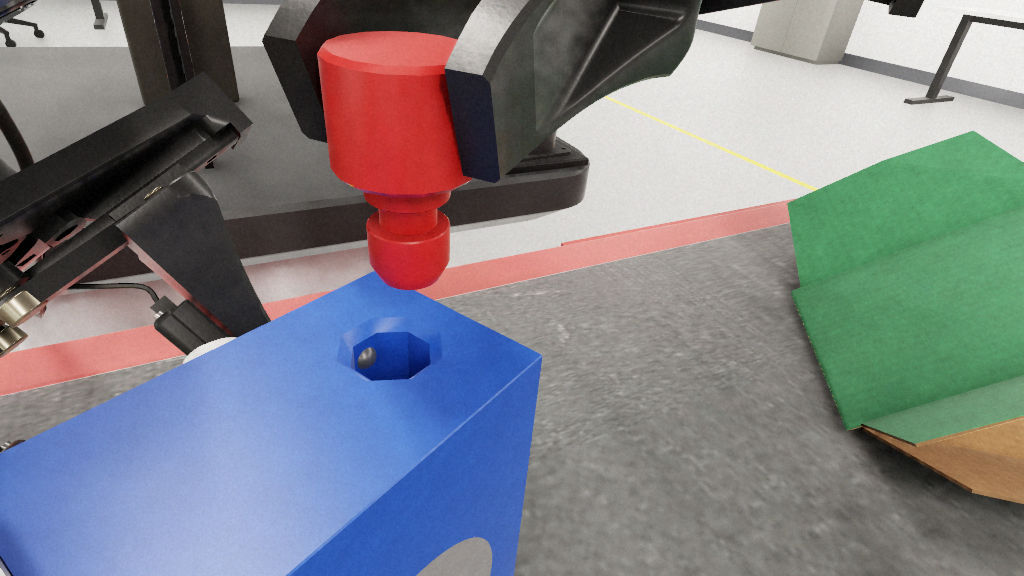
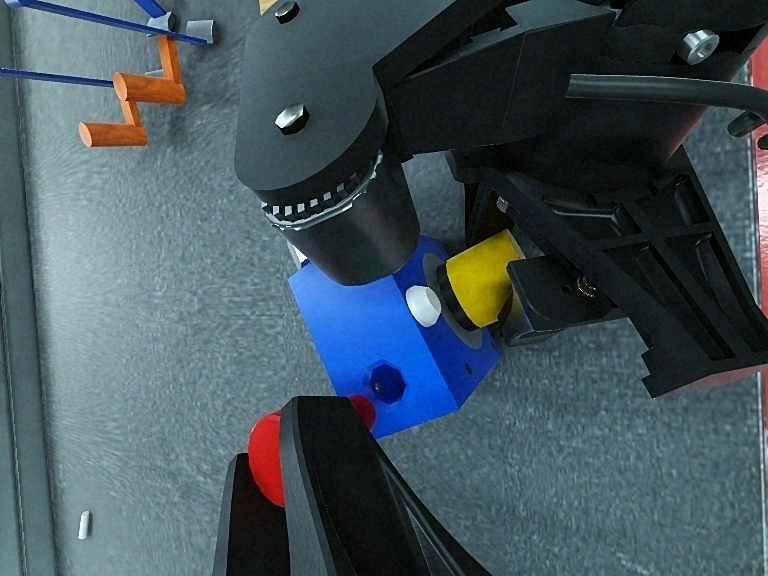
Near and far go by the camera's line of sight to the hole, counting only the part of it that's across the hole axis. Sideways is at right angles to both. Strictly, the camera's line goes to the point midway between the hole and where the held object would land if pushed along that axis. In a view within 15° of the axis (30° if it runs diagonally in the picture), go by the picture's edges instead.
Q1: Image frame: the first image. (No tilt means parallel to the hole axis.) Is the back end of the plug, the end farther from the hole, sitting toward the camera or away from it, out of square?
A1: Toward the camera

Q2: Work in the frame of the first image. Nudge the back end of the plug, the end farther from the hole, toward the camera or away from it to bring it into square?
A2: Away from it

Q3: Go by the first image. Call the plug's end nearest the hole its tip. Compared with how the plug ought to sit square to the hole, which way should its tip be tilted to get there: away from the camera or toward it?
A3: Toward it

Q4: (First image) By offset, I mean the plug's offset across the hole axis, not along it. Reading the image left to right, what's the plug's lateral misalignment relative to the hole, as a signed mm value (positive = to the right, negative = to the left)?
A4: +5 mm

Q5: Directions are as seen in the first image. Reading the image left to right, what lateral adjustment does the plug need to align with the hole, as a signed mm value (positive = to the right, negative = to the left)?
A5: -5 mm

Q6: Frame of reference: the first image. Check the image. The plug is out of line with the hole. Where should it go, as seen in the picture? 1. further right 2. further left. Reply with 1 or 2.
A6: 2

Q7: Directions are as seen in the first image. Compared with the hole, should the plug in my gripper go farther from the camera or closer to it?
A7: It should go closer to the camera.
